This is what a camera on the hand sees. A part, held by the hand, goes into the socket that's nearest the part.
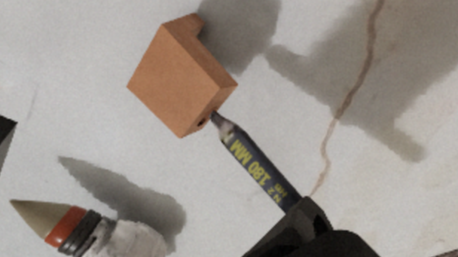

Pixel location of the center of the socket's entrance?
[206, 116]
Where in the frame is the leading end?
[211, 113]
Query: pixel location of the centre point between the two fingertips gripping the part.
[305, 212]
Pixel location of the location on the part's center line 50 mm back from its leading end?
[276, 186]
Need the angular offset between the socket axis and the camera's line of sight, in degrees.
78°
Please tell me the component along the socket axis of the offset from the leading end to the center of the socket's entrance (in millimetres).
0.9 mm
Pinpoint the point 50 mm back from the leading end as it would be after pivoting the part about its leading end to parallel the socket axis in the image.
[278, 183]
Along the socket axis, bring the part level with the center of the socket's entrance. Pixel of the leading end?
[210, 111]
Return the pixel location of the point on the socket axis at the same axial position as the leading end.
[207, 118]
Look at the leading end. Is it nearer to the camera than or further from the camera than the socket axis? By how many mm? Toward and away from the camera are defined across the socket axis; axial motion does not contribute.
Hard to tell from this view: probably between 7.0 mm nearer and 8.0 mm further. A closer look or another angle would help.
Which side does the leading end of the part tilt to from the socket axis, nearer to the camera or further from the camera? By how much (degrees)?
further, 4°
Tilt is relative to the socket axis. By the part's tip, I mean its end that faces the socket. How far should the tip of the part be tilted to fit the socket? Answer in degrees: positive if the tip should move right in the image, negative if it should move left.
-2°
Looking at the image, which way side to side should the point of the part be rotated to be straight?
Left
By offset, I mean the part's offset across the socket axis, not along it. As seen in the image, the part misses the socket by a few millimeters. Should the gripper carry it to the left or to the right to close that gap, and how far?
To the left, 3.1 mm
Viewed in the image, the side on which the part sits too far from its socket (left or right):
Right
